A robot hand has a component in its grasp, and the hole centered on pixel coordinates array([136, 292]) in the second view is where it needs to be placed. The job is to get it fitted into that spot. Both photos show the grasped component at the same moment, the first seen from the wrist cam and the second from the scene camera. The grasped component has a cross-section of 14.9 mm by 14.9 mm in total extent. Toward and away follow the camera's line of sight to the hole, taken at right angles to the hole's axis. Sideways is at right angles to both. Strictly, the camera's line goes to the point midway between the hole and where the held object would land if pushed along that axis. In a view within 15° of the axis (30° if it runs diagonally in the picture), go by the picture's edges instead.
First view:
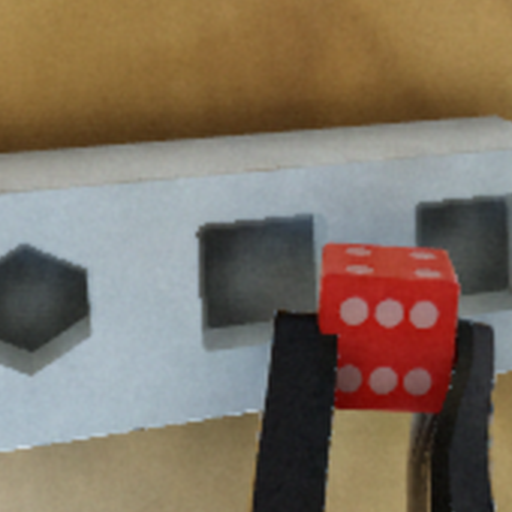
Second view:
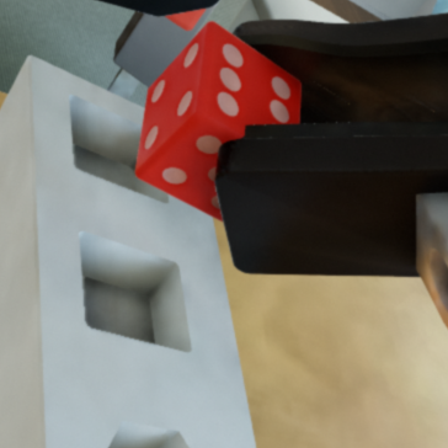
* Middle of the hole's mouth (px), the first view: (265, 281)
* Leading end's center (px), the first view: (380, 304)
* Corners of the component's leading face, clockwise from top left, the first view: (323, 240), (448, 248), (436, 367), (313, 361)
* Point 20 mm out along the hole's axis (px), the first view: (296, 328)
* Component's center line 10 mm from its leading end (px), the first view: (384, 332)
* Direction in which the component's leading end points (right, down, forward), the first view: [-0.13, -0.12, 0.98]
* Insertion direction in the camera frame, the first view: [-0.35, -0.11, 0.93]
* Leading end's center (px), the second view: (186, 158)
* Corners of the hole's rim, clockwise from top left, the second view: (78, 229), (178, 263), (192, 353), (85, 326)
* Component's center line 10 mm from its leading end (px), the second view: (231, 117)
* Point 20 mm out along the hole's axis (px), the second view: (215, 201)
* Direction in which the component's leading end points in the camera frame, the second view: [-0.61, 0.26, 0.75]
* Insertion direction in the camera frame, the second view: [-0.59, 0.47, 0.65]
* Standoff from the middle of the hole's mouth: 16.3 mm
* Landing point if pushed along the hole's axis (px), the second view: (127, 233)
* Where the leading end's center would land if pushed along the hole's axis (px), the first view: (348, 269)

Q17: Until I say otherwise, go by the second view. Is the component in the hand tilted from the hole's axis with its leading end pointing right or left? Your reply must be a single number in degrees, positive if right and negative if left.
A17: -7

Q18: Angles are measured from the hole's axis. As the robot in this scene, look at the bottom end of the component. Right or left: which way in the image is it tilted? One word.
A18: left

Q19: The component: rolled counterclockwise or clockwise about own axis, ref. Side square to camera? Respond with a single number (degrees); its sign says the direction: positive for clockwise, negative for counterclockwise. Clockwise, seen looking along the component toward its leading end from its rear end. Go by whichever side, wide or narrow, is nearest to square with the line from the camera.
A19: -30

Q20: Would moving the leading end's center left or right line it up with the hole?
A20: Right

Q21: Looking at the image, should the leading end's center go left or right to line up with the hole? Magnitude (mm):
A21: Right, 6.3 mm

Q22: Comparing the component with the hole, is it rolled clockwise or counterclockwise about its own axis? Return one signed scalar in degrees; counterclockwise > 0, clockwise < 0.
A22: -7

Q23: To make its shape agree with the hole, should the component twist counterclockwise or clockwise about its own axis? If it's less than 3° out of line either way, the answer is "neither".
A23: Counterclockwise

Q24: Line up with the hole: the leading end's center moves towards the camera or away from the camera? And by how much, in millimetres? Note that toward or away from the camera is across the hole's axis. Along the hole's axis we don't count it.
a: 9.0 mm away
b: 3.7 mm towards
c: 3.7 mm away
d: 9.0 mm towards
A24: d

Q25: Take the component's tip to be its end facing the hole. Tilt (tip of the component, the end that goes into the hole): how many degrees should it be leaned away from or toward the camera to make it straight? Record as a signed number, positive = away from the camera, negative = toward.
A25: -11°

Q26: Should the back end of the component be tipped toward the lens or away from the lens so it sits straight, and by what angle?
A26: Away from the lens, 11°
